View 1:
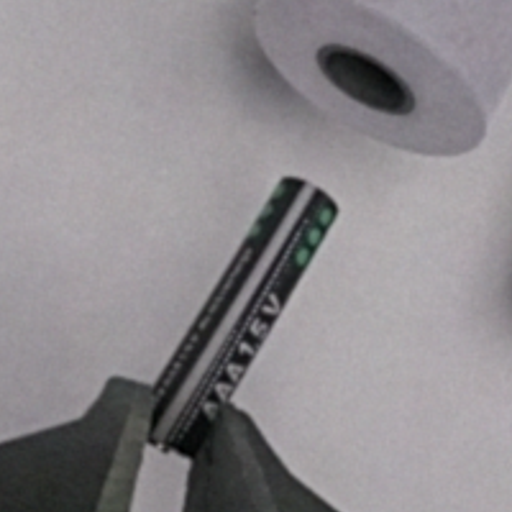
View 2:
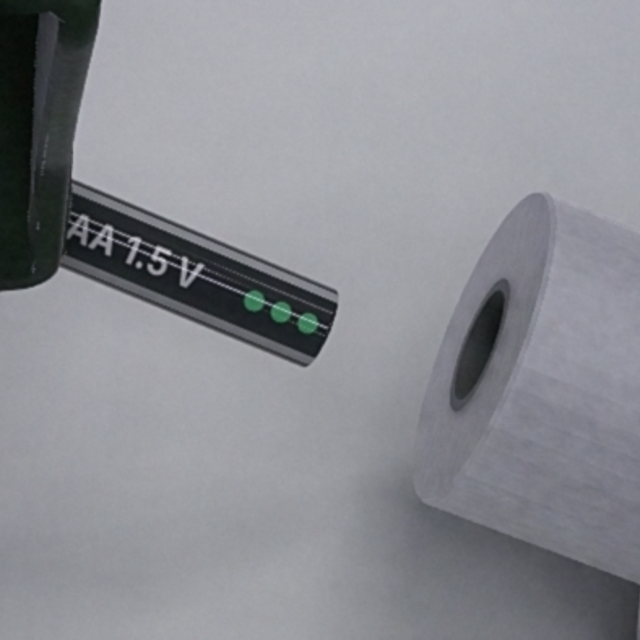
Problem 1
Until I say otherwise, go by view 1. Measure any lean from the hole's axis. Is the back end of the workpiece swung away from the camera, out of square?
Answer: No

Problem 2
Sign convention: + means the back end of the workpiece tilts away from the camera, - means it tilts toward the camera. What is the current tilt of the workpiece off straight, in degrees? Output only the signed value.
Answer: -2.9

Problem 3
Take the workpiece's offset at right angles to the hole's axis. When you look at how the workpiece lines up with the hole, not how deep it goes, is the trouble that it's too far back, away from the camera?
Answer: Yes

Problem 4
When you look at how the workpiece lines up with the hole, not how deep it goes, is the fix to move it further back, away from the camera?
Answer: No

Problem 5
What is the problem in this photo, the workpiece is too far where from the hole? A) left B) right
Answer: B

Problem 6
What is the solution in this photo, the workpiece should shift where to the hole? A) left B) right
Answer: A
